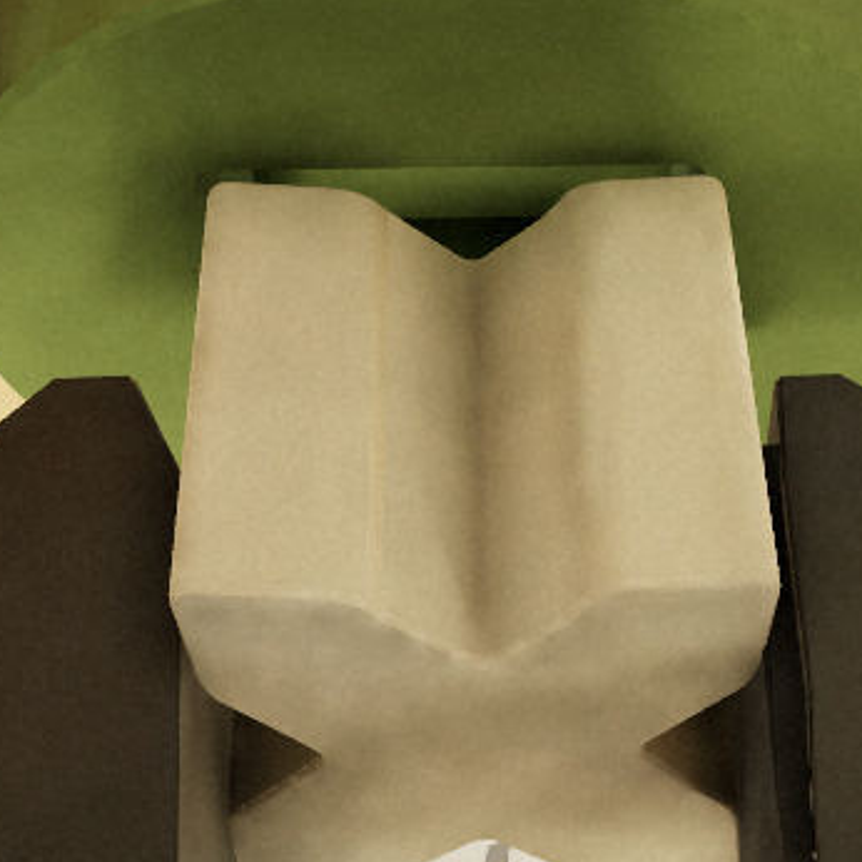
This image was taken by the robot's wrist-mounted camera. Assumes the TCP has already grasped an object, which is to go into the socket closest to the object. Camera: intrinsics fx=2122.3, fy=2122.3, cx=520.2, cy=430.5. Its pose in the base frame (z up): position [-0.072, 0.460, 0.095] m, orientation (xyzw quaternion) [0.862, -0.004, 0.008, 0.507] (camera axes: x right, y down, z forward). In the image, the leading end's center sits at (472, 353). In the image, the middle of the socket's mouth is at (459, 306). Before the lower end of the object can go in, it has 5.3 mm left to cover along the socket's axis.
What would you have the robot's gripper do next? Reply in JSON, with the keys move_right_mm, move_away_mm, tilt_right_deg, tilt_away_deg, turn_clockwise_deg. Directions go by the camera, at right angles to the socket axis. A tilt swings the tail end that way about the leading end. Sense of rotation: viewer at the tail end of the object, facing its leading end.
{"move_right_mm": -0.7, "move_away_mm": 3.8, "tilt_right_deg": -1, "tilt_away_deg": 12, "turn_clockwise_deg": -1}

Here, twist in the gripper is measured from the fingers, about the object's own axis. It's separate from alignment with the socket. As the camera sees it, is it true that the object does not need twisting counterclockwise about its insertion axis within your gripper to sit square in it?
No

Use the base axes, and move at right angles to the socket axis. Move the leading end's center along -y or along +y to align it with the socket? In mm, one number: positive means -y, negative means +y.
4

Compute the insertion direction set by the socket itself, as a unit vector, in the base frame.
[0.00, 0.00, -1.00]

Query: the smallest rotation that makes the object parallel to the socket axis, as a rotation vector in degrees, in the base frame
[12, -1, 0]

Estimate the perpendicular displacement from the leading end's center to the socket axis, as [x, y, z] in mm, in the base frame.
[-0.8, -3.7, 0.0]

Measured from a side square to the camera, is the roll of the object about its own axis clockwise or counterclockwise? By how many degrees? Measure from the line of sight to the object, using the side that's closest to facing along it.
0°
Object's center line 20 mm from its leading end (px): (480, 673)
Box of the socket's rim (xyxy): [191, 163, 713, 423]
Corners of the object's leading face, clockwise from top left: (207, 178), (732, 171), (695, 500), (251, 509)
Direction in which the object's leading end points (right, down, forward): [-0.03, -0.75, 0.66]
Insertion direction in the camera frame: [-0.02, -0.87, 0.49]
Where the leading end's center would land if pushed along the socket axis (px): (472, 267)
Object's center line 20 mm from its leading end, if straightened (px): (475, 717)
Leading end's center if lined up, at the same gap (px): (459, 390)
